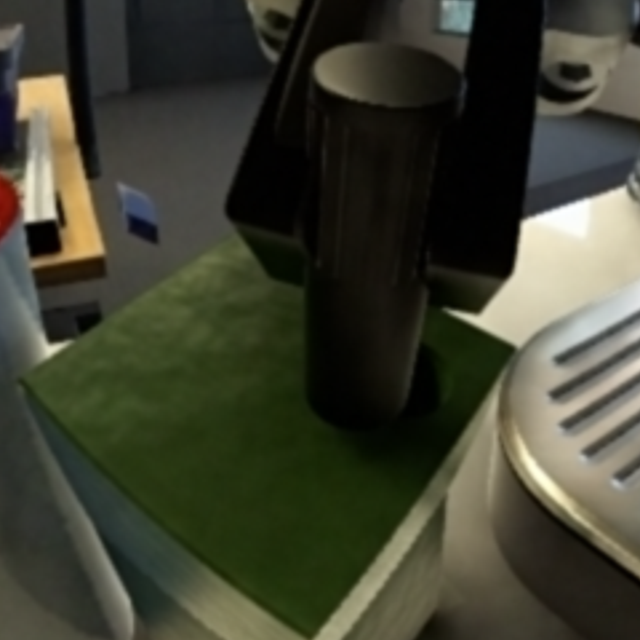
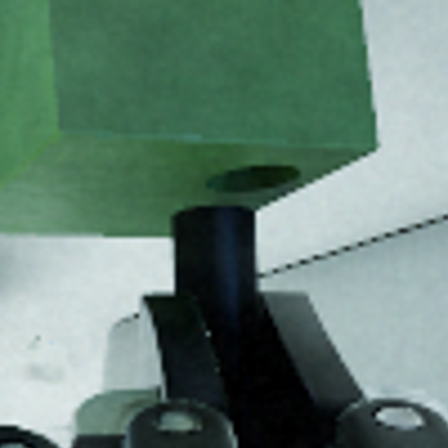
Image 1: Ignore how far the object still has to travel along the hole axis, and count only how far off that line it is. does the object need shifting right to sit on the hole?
yes

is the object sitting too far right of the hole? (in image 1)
no

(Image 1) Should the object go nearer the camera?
No

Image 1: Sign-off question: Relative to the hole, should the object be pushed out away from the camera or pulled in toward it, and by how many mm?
Out away from the camera, 6.3 mm

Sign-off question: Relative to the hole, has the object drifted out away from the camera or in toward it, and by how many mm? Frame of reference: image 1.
In toward the camera, 6.3 mm

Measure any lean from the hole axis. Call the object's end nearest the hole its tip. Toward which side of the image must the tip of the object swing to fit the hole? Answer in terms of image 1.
Left
